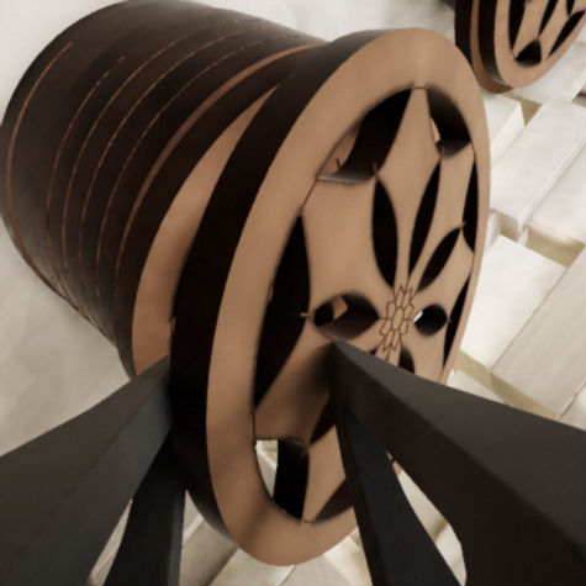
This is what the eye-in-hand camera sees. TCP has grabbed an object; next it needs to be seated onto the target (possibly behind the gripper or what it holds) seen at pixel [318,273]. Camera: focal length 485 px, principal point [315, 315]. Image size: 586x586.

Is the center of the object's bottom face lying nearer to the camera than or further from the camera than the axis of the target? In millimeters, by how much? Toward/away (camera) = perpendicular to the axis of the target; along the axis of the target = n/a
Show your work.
Leading end at [366, 309], target at [318, 273]
Gap along the axis ≈ 30.0 mm
Pushed straight on, it lands at [294, 259]
Its miss has a component of 27.9 px nearer to the camera
Scale that way ≈ 1.67 px/mm
Offset = 27.9 / 1.67 = 16.7 mm
=> Nearer, 16.7 mm

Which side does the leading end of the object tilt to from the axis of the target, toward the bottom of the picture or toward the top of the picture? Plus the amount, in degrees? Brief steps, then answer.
Leading end at [366, 309]
10 mm back along its center line: [398, 319]
If it were straight, that would be at [394, 328]
The difference has a component of 10.1 px toward the top of the picture
At about 3.7 px/mm, that's 10.1 / 3.7 = 2.7 mm
Its tail end leans asin(2.7 / 10) = 16° that way, so its leading end points toward the bottom of the picture
=> Down, 16°
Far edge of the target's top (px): [381, 317]
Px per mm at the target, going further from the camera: 1.5
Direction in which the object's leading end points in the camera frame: [-0.81, -0.27, 0.53]
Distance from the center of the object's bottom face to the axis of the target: 16.7 mm
